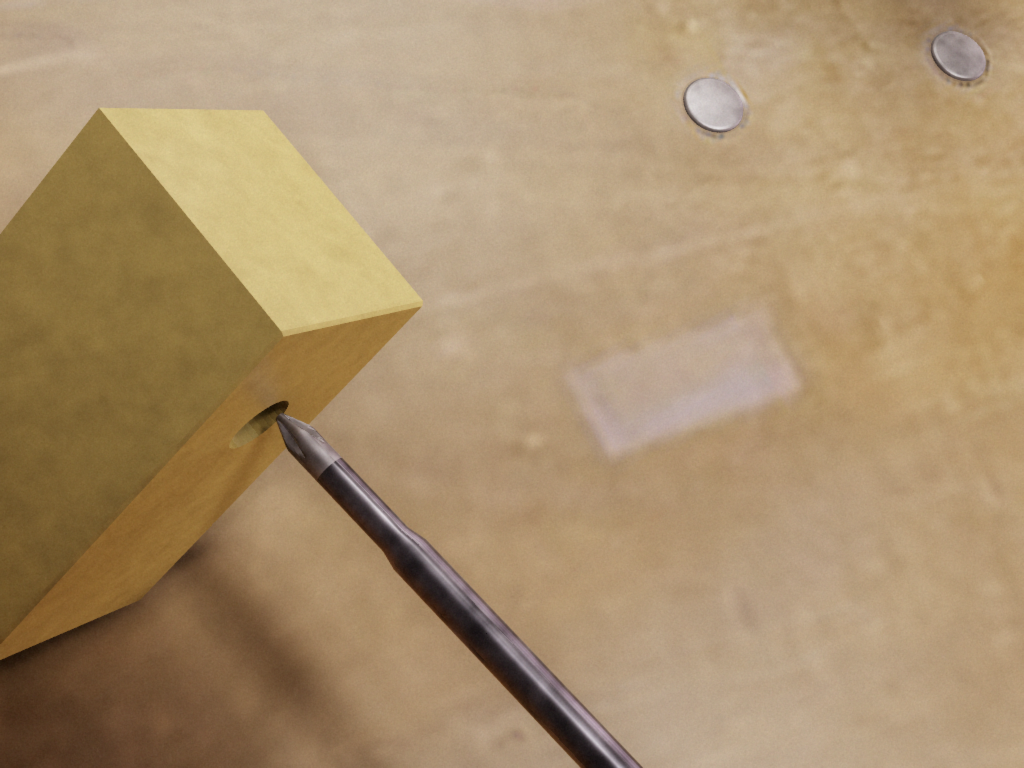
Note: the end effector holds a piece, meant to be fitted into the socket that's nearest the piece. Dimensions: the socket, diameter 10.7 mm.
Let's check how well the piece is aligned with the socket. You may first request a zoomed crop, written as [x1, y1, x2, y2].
[170, 300, 460, 590]
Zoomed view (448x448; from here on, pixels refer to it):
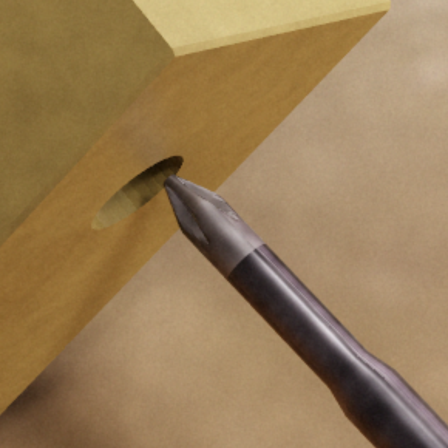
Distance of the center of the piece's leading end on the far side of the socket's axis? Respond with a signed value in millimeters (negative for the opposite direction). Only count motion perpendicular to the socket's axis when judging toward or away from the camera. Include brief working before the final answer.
Leading end at (168, 179), socket at (137, 192)
Gap along the axis ≈ 0.8 mm
Pushed straight in, it lands at (163, 173)
Its miss has a component of 0.7 px away from the camera
Scale that way ≈ 2.59 px/mm
Offset = 0.7 / 2.59 = 0.3 mm
Answer: 0.3
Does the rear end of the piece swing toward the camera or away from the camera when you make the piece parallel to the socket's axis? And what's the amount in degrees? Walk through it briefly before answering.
If it were straight, the piece would be seen about 76° from end-on
It's seen about 76° from end-on
Its rear end leans 76 - 76 = 0°
Answer: 0°
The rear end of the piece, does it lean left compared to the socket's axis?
no
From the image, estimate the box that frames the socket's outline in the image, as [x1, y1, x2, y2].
[91, 155, 183, 229]
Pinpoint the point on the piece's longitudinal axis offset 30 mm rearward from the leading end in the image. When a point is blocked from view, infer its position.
(385, 408)
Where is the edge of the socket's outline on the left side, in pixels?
(92, 228)
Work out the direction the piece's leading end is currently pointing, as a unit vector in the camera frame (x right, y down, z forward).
[-0.69, -0.70, 0.16]
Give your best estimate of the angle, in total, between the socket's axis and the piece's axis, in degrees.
4°
